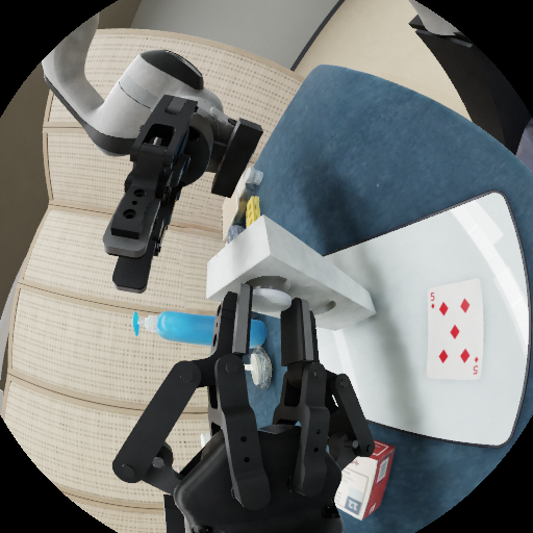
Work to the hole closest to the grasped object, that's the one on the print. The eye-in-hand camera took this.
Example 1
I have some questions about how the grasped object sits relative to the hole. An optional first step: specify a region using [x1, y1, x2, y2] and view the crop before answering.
[200, 250, 310, 360]
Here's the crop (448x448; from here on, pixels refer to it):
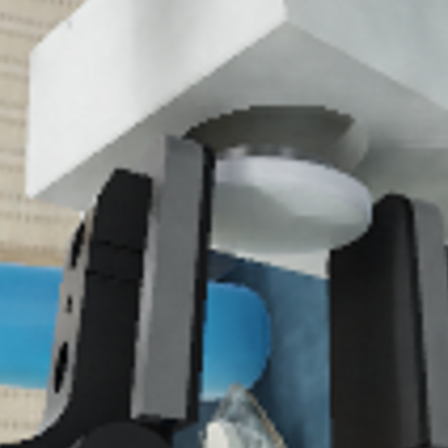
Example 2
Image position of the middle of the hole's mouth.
[267, 158]
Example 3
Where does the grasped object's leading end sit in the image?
[270, 172]
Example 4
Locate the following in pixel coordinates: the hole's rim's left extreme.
[167, 172]
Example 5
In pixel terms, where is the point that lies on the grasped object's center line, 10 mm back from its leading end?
[267, 236]
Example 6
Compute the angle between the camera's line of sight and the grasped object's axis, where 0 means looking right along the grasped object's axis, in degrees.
67
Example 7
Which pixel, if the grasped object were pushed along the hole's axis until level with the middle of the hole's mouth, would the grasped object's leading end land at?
[267, 153]
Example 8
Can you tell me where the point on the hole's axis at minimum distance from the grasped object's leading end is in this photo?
[270, 177]
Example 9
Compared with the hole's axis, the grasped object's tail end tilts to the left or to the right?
left
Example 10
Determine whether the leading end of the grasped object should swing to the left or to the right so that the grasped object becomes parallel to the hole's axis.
left
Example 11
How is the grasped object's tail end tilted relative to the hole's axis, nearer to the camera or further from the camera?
further
